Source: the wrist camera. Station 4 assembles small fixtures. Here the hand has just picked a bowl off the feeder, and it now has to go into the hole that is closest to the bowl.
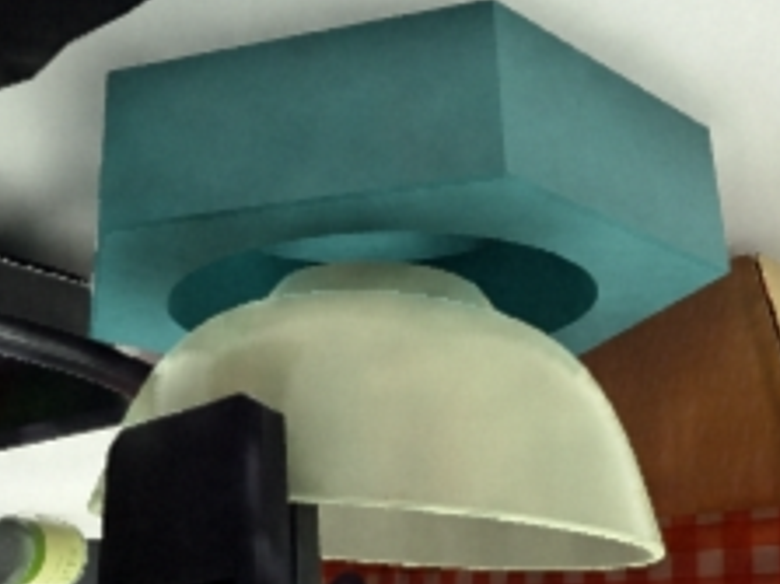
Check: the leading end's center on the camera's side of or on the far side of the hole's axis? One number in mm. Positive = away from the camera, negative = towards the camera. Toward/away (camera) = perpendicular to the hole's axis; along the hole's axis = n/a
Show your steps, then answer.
Leading end at (380, 296), hole at (378, 310)
Gap along the axis ≈ 4.4 mm
Pushed straight in, it lands at (379, 270)
Its miss has a component of 40.0 px towards the camera
Scale that way ≈ 1.87 px/mm
Offset = 40.0 / 1.87 = 21.4 mm
Answer: -21.4
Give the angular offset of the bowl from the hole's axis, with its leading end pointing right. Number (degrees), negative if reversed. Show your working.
Leading end at (380, 296)
30 mm back along its center line: (369, 487)
If it were straight, that would be at (386, 488)
The difference has a component of 17.1 px left
At about 6.76 px/mm, that's 17.1 / 6.76 = 2.5 mm
Its back end leans asin(2.5 / 30) = 5° that way, so its leading end points right
Answer: 5
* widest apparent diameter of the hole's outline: 431 px
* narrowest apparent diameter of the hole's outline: 130 px
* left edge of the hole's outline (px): (170, 316)
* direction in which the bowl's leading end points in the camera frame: [0.09, -0.95, 0.31]
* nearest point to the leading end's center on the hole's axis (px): (379, 334)
